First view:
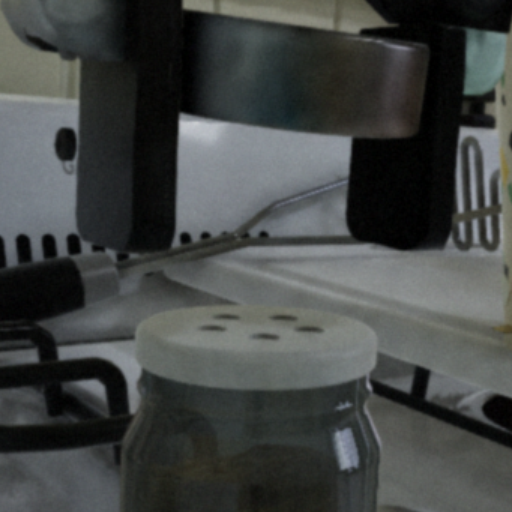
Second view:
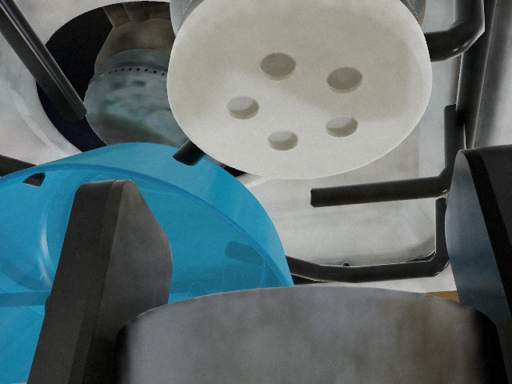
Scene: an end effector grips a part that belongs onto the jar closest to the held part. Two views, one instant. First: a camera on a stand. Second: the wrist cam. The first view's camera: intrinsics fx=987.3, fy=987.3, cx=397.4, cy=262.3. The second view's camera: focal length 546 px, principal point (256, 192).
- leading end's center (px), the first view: (279, 115)
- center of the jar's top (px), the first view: (258, 325)
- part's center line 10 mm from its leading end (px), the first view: (287, 50)
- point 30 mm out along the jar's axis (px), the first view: (267, 142)
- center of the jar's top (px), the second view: (297, 106)
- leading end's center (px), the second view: (301, 341)
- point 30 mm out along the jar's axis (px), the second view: (301, 292)
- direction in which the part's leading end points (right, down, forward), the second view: [0.00, -0.88, 0.47]
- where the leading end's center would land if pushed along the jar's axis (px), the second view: (297, 126)
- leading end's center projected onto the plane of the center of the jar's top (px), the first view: (269, 331)
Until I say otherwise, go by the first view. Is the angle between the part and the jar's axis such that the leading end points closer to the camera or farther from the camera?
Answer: farther
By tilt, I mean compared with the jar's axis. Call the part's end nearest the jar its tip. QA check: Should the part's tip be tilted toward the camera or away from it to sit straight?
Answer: The tip should be tilted 5.6° toward the camera.
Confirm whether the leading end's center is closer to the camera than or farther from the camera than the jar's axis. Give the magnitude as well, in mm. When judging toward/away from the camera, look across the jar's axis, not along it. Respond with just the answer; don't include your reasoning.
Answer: 4.1 mm closer
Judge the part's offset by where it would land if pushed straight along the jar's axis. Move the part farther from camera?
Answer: Yes
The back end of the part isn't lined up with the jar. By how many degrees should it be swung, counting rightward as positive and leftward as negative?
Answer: -3.7°
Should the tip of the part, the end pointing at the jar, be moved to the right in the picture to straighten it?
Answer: Yes
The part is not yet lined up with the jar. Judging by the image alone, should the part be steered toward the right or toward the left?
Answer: Toward the left
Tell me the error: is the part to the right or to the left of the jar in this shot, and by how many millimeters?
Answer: To the right, 1.7 millimeters
